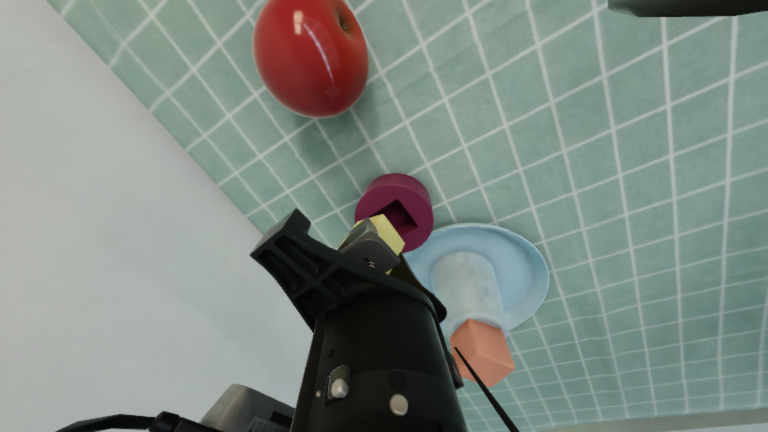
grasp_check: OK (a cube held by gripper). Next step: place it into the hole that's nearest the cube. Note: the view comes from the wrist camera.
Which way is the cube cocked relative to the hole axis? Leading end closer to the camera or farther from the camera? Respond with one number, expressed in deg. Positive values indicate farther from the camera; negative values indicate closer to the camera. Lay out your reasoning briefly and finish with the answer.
Leading end at [380, 232]
10 mm back along its center line: [375, 240]
If it were straight, that would be at [379, 239]
The difference has a component of 3.0 px farther from the camera
At about 0.98 px/mm, that's 3.0 / 0.98 = 3.1 mm
Its tail end leans asin(3.1 / 10) = 18° that way, so its leading end points closer to the camera
So: -18

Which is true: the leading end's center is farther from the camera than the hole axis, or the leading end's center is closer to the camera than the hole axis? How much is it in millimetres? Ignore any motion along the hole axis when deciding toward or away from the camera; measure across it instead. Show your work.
Leading end at [380, 232], hole at [393, 222]
Gap along the axis ≈ 31.2 mm
Pushed straight in, it lands at [384, 216]
Its miss has a component of 4.1 px closer to the camera
Scale that way ≈ 0.88 px/mm
Offset = 4.1 / 0.88 = 4.7 mm
So: 4.7 mm closer

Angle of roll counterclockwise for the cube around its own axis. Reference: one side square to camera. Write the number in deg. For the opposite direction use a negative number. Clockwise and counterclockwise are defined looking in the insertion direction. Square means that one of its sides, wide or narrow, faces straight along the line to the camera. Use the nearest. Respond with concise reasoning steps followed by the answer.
Across its leading end, its midline runs from [369, 217] to [391, 246]
Square to the camera, that would run from [364, 221] to [396, 243]
So it's rolled about 29° clockwise
So: -29

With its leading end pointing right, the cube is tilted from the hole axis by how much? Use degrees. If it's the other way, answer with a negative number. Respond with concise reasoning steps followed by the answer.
Leading end at [380, 232]
10 mm back along its center line: [375, 240]
If it were straight, that would be at [379, 239]
The difference has a component of 3.5 px left
At about 1.19 px/mm, that's 3.5 / 1.19 = 2.9 mm
Its tail end leans asin(2.9 / 10) = 17° that way, so its leading end points right
So: 17
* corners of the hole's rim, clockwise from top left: [367, 217], [397, 198], [419, 226], [389, 243]
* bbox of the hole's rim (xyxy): [367, 198, 419, 243]
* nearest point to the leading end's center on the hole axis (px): [390, 239]
